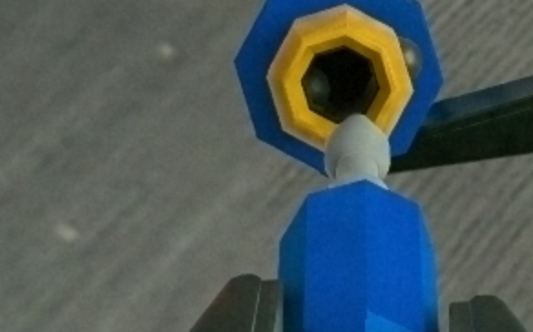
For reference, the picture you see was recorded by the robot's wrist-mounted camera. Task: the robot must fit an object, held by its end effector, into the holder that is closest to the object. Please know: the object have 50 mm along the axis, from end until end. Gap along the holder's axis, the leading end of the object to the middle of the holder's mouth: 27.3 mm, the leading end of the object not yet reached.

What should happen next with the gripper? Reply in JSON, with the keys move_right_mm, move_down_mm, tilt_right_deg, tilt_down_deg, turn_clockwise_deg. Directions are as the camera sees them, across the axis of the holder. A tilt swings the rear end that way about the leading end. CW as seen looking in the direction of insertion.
{"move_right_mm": -1.5, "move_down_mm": 0.0, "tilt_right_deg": 0, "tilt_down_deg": -20, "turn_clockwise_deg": 0}
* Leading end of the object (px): (356, 123)
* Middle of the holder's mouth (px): (340, 85)
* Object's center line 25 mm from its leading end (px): (357, 310)
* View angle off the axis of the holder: 6 degrees
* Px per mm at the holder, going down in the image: 12.5
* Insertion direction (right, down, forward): [-0.06, -0.08, 1.00]
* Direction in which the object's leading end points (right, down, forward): [-0.06, -0.42, 0.91]
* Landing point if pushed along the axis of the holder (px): (359, 85)
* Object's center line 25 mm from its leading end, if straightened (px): (354, 171)
